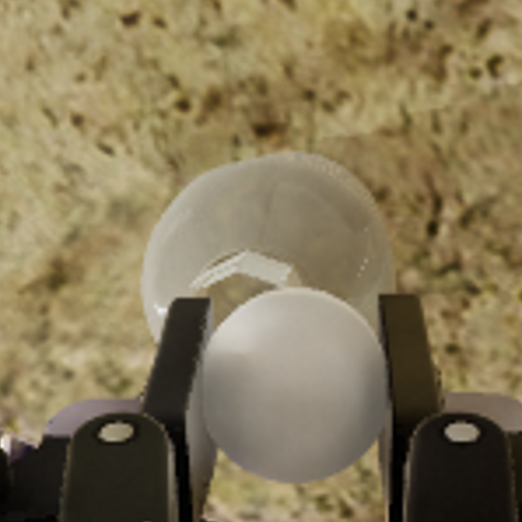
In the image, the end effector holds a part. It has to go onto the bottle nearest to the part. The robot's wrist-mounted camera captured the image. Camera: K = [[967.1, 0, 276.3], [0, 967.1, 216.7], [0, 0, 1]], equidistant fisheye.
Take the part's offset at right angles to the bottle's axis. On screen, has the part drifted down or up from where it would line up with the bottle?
Down
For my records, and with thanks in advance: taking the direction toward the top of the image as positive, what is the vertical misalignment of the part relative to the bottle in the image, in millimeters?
-5.3 mm
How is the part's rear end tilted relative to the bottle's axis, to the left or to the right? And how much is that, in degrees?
2° right
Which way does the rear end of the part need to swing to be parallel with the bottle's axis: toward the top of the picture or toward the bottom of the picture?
Down
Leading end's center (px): (296, 375)
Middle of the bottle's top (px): (241, 329)
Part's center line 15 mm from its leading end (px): (294, 387)
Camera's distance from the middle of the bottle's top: 16.7 cm
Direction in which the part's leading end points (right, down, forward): [0.05, 0.04, 1.00]
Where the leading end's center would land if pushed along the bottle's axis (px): (299, 360)
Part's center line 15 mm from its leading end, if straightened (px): (291, 400)
